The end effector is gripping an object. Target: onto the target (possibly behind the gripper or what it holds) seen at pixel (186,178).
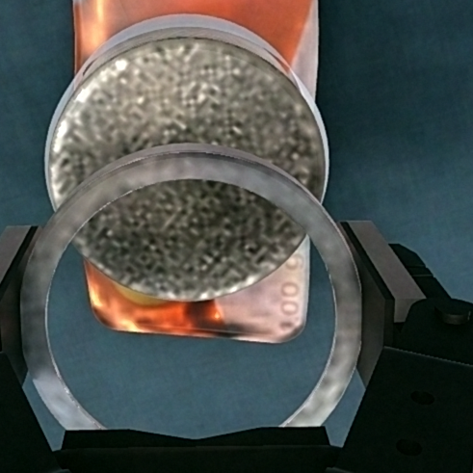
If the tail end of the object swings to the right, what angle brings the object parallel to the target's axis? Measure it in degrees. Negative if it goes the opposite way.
0
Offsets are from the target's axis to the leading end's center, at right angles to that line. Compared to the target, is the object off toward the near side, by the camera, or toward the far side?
Toward the far side, 20.9 mm.
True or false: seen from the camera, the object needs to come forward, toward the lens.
True
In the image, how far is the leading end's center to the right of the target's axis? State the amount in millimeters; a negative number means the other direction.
0.4
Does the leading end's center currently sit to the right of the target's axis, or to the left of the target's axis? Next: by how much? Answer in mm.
0.4 mm right
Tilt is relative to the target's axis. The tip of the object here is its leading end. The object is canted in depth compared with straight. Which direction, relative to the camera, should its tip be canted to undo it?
Toward the camera
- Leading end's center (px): [190, 304]
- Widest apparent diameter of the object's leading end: 328 px
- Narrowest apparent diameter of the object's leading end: 313 px
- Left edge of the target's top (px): [46, 180]
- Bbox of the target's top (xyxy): [48, 41, 324, 303]
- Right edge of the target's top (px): [326, 175]
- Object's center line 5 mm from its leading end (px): [190, 315]
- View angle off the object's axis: 22°
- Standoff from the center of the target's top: 12.4 mm
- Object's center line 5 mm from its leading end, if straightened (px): [190, 318]
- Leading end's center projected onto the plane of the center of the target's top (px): [189, 273]
